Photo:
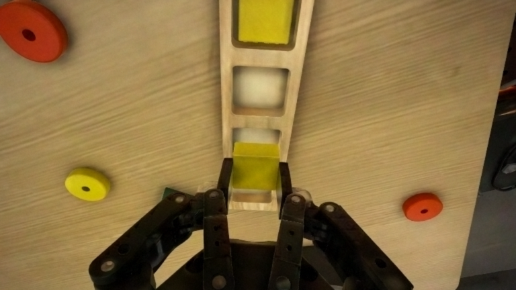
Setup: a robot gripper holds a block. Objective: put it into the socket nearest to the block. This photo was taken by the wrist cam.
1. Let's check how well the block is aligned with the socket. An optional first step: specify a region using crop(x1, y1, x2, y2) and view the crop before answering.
crop(240, 90, 340, 190)
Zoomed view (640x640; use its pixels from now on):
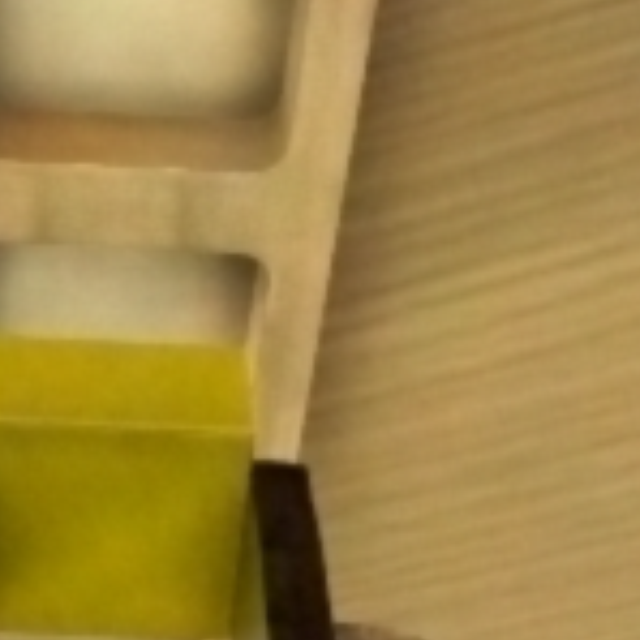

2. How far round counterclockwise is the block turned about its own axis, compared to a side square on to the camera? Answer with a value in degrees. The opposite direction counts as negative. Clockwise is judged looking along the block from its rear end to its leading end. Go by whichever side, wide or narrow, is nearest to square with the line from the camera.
-1

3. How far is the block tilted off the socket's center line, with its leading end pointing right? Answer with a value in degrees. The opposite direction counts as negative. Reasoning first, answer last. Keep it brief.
Leading end at (102, 445)
10 mm back along its center line: (100, 499)
If it were straight, that would be at (102, 506)
The difference has a component of 1.5 px left
At about 8.85 px/mm, that's 1.5 / 8.85 = 0.2 mm
Its rear end leans asin(0.2 / 10) = 1° that way, so its leading end points right
Answer: +1

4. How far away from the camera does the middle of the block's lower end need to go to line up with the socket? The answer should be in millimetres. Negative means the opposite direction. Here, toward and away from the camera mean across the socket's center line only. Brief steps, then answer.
Leading end at (102, 445), socket at (101, 371)
Gap along the axis ≈ 19.5 mm
Pushed straight in, it lands at (102, 339)
Its miss has a component of 31.5 px closer to the camera
Scale that way ≈ 6.04 px/mm
Offset = 31.5 / 6.04 = 5.2 mm
Answer: +5.2

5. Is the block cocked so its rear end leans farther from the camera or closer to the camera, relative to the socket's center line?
closer

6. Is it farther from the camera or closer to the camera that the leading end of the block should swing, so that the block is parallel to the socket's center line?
closer
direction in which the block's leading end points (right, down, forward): [0.01, -0.57, 0.82]
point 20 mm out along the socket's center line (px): (101, 480)
